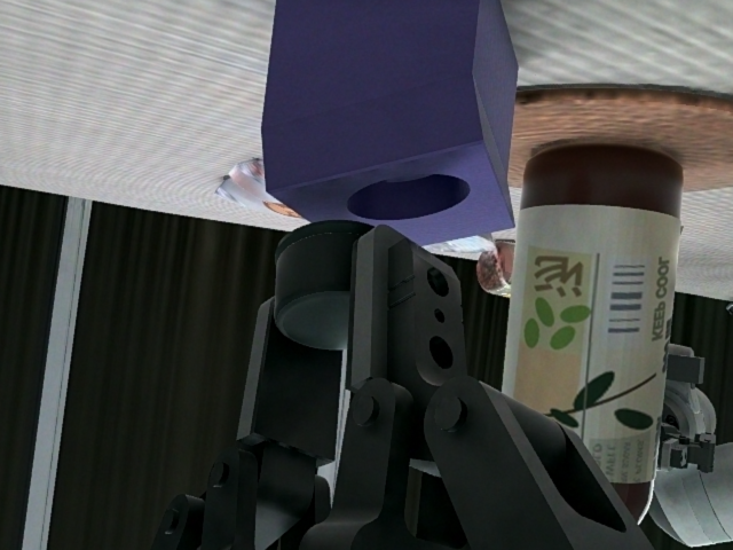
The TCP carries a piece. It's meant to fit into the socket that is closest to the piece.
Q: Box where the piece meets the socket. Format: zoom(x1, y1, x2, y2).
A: zoom(150, 10, 580, 440)
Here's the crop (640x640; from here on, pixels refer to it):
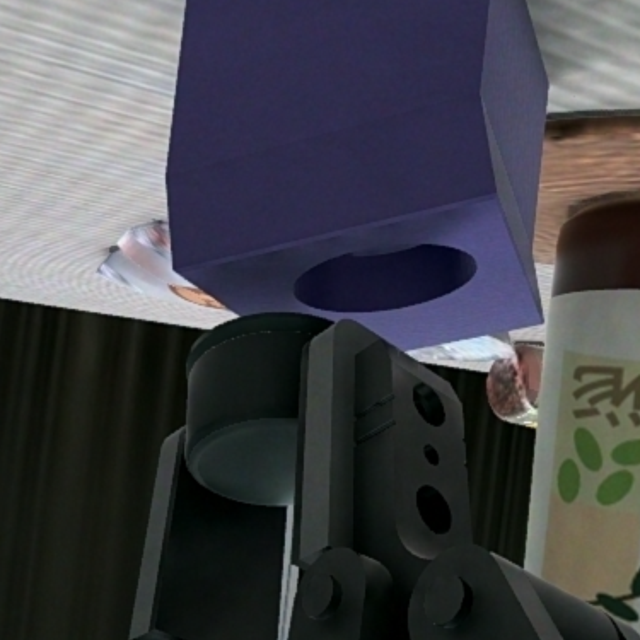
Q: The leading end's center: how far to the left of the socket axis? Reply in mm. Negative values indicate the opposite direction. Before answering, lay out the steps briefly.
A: Leading end at [279, 368], socket at [384, 281]
Gap along the axis ≈ 13.2 mm
Pushed straight in, it lands at [271, 290]
Its miss has a component of 113.2 px to the left
Scale that way ≈ 6.11 px/mm
Offset = 113.2 / 6.11 = 18.5 mm
Answer: 18.5
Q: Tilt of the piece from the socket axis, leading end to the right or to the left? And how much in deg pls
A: right, 3 degrees
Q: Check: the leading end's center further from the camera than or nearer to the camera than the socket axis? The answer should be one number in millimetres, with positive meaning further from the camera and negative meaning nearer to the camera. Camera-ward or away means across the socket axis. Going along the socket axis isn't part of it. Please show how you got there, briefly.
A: Leading end at [279, 368], socket at [384, 281]
Gap along the axis ≈ 13.2 mm
Pushed straight in, it lands at [271, 290]
Its miss has a component of 4.1 px nearer to the camera
Scale that way ≈ 2.13 px/mm
Offset = 4.1 / 2.13 = 1.9 mm
Answer: -1.9
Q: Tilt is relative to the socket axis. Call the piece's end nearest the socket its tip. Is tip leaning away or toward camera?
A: away
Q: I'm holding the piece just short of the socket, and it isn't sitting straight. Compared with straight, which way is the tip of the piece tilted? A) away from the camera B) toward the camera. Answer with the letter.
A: A
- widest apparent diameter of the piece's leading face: 186 px
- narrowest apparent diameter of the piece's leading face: 104 px
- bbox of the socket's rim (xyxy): [293, 243, 477, 312]
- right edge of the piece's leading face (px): [372, 361]
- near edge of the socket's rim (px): [386, 245]
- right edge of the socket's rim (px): [477, 270]
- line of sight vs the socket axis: 70 degrees
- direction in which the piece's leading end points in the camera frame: [-0.03, -0.84, 0.54]
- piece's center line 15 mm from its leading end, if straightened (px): [289, 460]
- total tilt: 19 degrees
